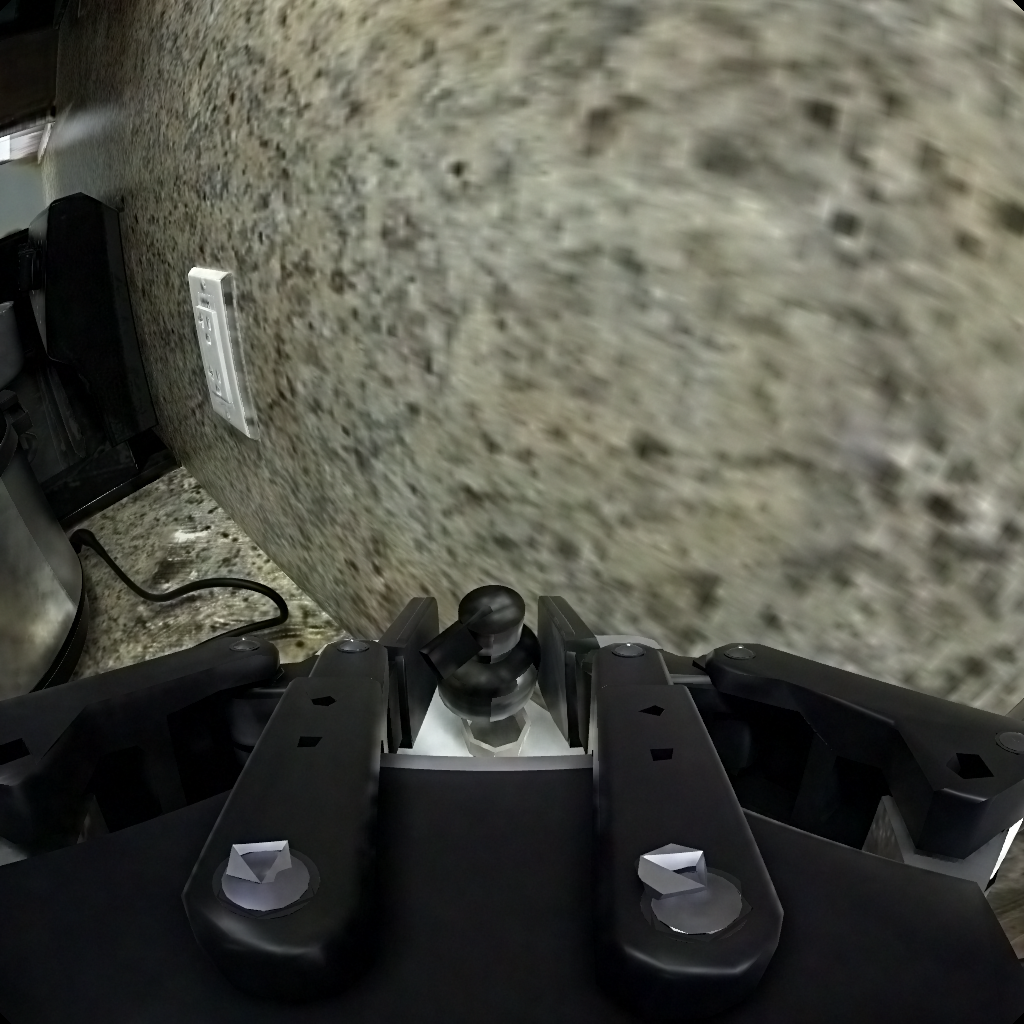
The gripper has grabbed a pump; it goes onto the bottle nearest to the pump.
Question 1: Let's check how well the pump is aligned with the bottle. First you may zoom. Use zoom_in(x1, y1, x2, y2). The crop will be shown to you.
zoom_in(370, 560, 620, 810)
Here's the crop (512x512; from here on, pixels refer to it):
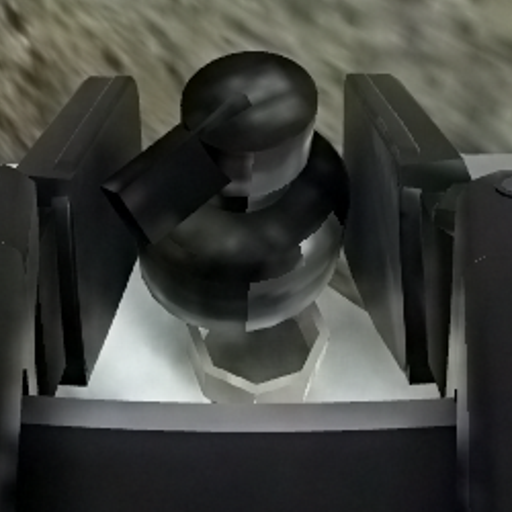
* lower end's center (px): (239, 248)
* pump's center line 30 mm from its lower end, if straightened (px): (254, 99)
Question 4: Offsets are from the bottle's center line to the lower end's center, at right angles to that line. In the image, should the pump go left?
No
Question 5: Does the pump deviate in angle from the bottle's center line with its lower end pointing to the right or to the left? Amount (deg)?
right, 1°
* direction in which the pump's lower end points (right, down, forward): [-0.07, 0.77, 0.64]
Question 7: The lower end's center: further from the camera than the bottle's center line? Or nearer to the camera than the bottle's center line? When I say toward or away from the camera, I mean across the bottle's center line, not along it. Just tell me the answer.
further
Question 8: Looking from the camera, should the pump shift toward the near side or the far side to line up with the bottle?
Near side
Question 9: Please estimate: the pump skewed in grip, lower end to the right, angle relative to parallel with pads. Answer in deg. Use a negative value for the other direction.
-2
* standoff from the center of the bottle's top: 19.1 mm
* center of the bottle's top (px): (258, 330)
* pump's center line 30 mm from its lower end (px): (248, 100)
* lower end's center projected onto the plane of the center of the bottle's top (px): (232, 316)
